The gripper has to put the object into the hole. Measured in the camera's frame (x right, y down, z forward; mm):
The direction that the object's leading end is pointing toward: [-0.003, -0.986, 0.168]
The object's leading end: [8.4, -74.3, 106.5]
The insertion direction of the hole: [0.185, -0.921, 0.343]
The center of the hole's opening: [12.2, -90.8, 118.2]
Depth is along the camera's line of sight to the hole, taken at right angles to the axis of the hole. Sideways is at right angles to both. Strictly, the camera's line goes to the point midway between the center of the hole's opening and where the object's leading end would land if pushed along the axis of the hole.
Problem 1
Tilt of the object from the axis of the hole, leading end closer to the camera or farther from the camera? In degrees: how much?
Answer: closer, 9°

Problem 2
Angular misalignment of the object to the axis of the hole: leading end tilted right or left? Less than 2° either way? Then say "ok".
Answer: left

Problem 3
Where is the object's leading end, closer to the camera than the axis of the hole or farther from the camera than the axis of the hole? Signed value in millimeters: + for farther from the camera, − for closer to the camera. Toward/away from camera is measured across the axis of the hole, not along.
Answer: -5
